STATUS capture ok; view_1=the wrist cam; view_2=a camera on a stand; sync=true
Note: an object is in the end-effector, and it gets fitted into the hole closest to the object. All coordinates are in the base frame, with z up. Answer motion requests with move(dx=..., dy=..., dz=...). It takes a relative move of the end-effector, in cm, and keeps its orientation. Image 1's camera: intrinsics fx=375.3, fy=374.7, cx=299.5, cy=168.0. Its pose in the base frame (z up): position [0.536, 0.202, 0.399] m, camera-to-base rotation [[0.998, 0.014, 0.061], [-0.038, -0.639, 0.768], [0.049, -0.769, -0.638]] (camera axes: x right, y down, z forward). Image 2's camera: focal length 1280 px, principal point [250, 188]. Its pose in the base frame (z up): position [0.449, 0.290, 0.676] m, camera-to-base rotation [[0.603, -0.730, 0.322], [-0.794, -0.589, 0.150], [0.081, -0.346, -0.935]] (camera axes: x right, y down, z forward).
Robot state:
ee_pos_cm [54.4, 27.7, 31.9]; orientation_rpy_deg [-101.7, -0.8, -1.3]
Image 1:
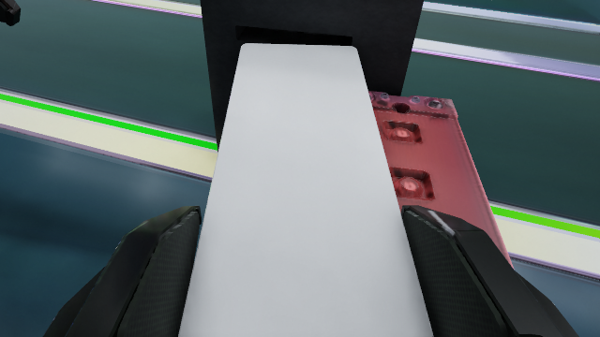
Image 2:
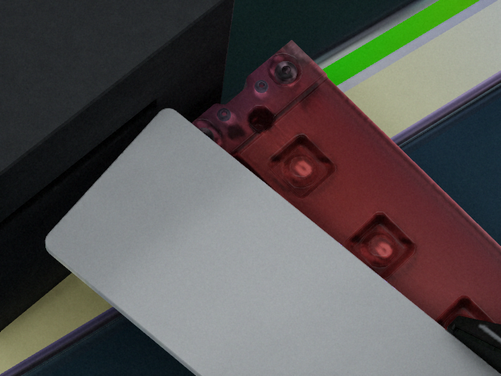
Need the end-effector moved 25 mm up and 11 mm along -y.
move(dx=0.0, dy=-1.1, dz=2.5)
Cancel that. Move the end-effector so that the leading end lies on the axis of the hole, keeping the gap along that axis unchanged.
move(dx=-0.4, dy=0.1, dz=0.2)
